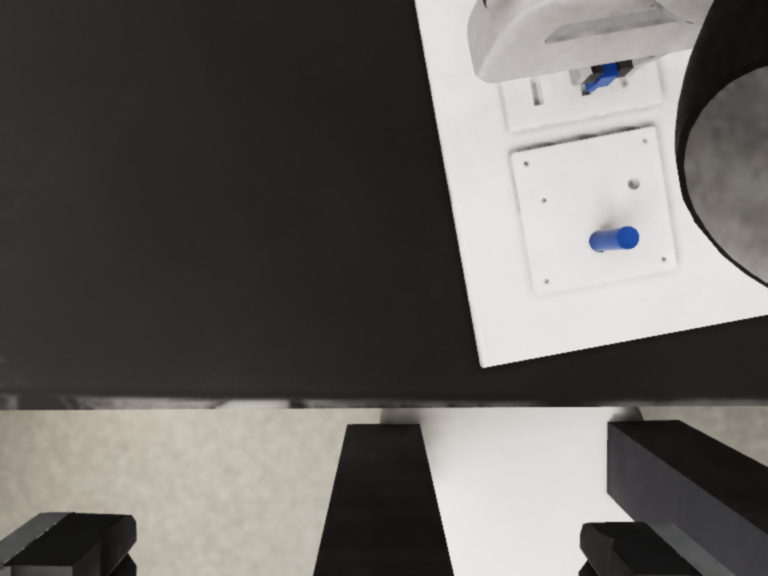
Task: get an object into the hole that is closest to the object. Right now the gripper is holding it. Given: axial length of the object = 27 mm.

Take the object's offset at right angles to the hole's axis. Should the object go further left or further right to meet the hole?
right
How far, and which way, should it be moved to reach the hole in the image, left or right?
2.2 mm right
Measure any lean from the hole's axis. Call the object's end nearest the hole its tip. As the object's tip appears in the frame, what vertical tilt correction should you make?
Tip tilted up
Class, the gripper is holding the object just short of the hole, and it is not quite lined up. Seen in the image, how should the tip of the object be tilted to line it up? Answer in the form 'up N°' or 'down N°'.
up 4°
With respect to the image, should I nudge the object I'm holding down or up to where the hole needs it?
up
